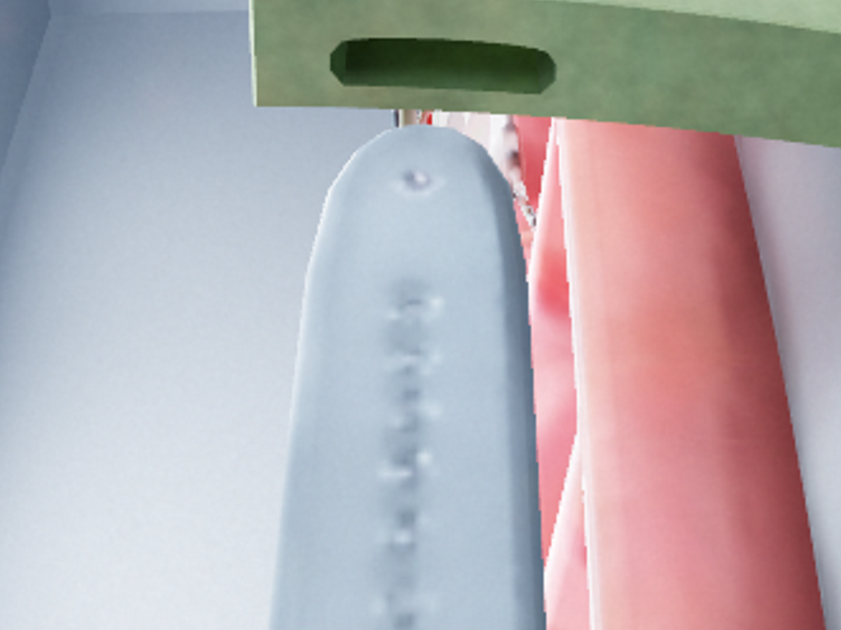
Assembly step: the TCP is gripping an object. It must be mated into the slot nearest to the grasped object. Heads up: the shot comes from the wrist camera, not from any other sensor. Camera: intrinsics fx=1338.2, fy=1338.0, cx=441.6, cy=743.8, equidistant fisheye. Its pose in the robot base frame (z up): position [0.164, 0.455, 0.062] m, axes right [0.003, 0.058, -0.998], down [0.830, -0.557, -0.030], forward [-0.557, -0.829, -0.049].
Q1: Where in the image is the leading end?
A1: (420, 132)
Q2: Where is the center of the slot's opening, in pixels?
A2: (443, 64)
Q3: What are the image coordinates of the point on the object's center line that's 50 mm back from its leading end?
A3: (408, 474)
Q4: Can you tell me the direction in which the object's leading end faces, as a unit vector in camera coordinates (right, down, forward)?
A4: [0.01, -0.86, 0.51]
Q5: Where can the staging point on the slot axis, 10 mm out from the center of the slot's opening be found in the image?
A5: (442, 116)
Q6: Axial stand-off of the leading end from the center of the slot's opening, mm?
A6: 8 mm
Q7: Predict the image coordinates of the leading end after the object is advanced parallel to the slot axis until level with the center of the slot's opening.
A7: (422, 88)
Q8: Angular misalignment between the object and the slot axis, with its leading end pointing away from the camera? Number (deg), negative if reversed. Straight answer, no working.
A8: 4
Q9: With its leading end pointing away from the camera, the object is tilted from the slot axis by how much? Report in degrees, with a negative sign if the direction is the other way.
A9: 4
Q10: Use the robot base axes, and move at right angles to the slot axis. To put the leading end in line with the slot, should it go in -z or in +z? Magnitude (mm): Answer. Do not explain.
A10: -z, 2 mm
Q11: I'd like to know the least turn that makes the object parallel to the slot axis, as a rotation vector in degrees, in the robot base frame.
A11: [0, 1, -4]
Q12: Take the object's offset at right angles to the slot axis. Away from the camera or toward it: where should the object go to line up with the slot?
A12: Toward it
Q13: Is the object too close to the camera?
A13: No.
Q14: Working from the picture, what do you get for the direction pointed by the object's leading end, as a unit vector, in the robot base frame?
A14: [-1.00, 0.06, -0.01]
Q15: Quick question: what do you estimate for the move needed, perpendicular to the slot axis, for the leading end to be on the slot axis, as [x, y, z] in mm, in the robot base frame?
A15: [0.4, 3.5, -2.1]
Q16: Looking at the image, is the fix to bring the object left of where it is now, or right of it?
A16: The fix is to bring it right.
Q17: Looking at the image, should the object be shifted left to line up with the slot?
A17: No
